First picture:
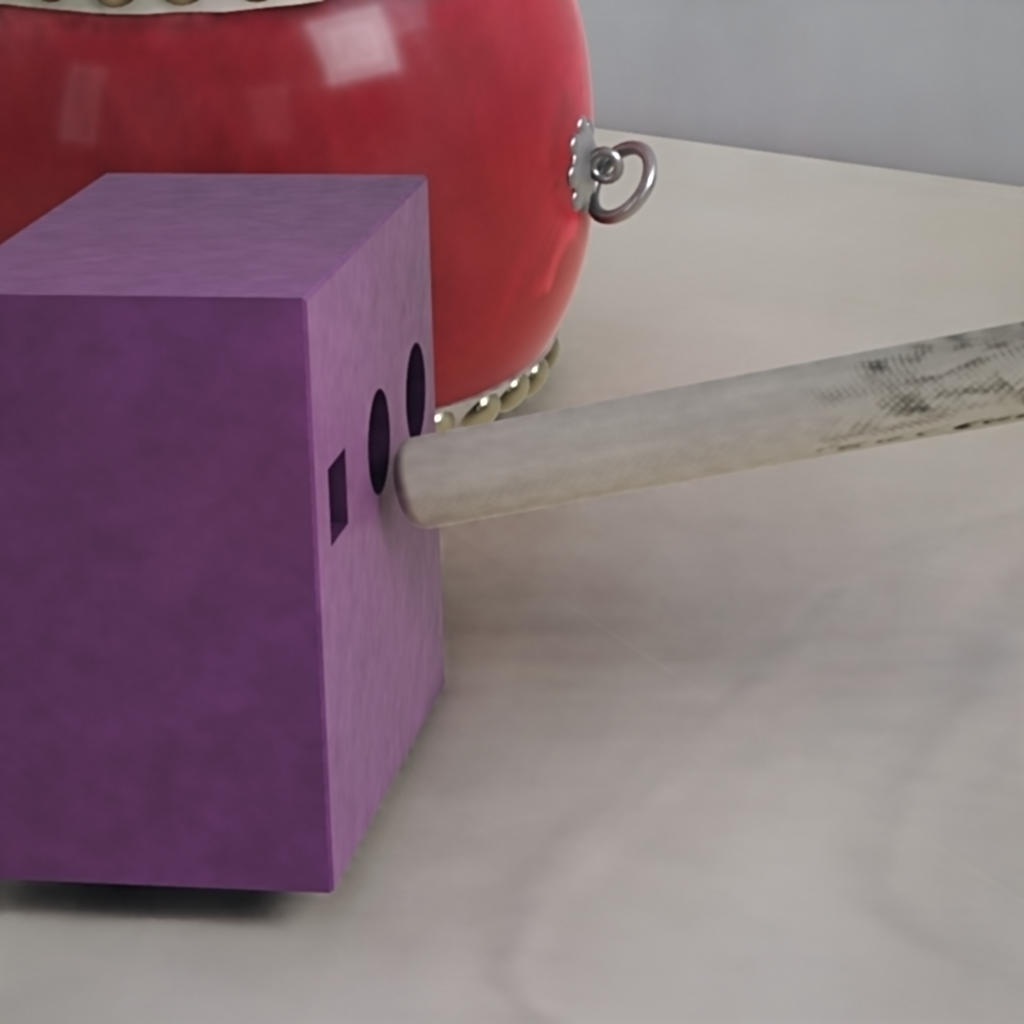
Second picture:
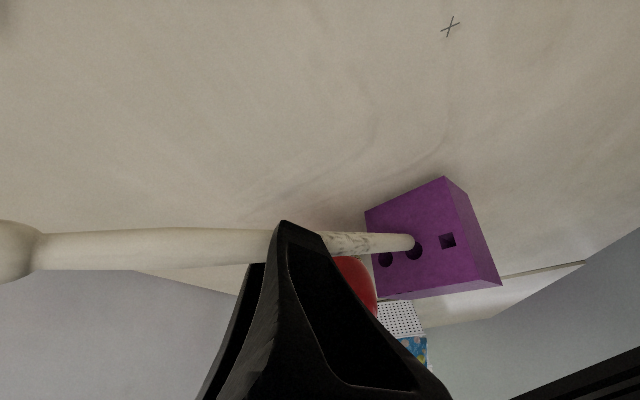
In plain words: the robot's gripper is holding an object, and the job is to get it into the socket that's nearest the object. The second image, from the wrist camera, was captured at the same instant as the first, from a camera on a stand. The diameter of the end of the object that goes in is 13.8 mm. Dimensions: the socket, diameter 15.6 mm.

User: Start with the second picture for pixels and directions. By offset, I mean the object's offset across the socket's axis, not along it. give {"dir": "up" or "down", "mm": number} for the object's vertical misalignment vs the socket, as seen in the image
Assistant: {"dir": "up", "mm": 5.0}
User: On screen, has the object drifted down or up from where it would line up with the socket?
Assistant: Up
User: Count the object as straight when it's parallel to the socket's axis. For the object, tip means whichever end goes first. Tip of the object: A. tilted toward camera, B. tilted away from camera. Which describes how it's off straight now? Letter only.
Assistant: B
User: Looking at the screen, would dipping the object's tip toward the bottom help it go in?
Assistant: Yes
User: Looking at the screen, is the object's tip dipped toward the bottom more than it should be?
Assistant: No
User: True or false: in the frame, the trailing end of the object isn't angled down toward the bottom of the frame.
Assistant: False
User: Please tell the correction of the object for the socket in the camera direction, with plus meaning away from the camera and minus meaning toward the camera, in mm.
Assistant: -5.4 mm
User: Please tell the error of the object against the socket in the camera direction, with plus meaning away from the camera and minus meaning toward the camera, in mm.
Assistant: +5.4 mm
